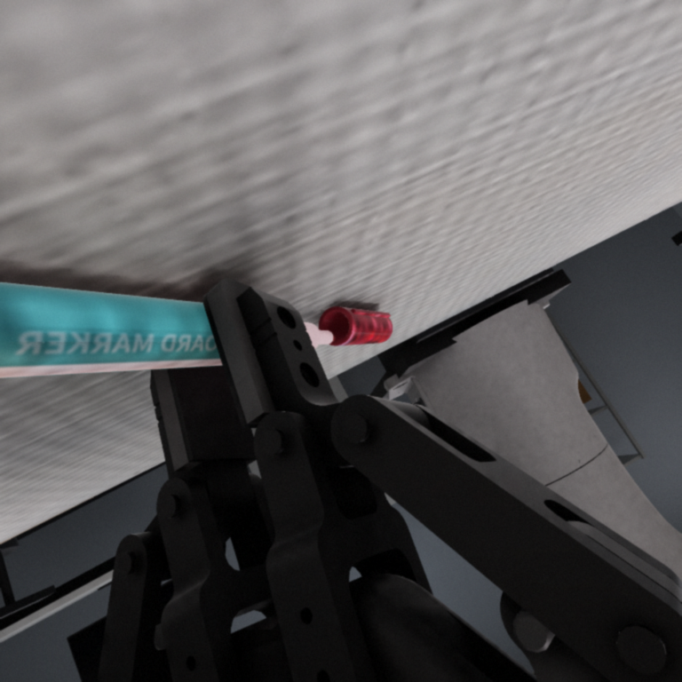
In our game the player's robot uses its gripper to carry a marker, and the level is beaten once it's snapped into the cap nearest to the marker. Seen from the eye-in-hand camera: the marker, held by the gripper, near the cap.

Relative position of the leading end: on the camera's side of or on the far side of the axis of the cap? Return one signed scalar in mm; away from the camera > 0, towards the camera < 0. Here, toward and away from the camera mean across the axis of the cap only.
-0.3
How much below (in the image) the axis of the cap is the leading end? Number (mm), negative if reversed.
4.5
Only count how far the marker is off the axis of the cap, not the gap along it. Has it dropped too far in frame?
Yes
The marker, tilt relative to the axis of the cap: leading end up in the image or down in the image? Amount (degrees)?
Down, 1 degree
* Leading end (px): [333, 337]
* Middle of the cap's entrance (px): [335, 326]
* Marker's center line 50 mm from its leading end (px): [254, 335]
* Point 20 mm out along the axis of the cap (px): [309, 325]
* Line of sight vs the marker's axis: 28 degrees
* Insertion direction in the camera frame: [0.45, -0.01, 0.89]
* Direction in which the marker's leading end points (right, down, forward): [0.45, 0.00, 0.89]
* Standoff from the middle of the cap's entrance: 2.1 mm
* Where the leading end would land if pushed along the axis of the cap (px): [335, 337]
